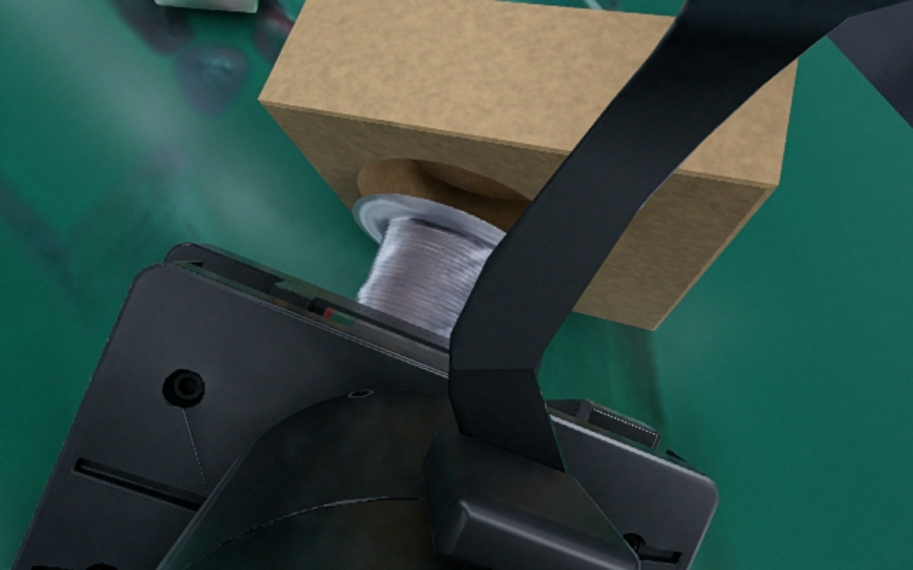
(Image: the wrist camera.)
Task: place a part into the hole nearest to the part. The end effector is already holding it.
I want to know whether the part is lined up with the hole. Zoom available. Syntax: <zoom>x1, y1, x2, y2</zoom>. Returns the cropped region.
<zoom>320, 20, 700, 400</zoom>
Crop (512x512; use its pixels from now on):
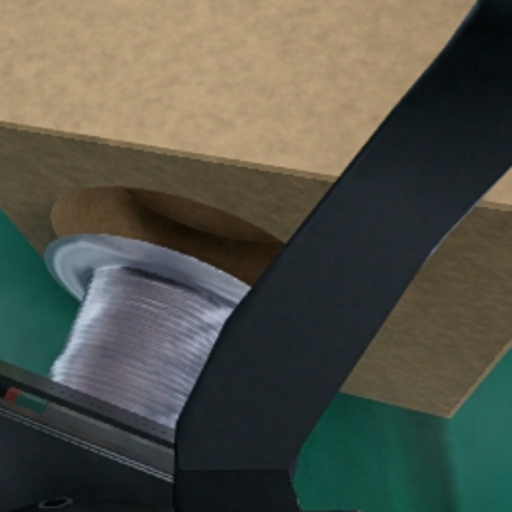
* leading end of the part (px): (169, 303)
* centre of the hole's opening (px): (184, 265)
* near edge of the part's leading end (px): (187, 249)
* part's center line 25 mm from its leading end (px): (133, 392)
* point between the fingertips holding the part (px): (95, 493)
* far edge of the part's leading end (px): (156, 339)
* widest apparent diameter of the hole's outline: 284 px
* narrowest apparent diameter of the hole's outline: 107 px
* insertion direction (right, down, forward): [0.30, -0.92, 0.25]
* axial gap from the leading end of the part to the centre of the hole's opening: 6.9 mm
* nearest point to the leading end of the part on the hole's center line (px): (175, 290)
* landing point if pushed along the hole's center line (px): (177, 279)

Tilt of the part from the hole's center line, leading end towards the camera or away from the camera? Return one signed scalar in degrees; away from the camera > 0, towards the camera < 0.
2

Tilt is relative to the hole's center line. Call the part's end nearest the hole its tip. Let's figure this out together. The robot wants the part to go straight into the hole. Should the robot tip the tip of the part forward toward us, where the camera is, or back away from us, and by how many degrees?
Forward toward us, 2 degrees.

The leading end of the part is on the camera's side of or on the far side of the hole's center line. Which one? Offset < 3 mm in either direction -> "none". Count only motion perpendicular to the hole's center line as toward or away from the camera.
far side

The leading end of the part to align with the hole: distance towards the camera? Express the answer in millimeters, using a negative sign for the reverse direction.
10.5
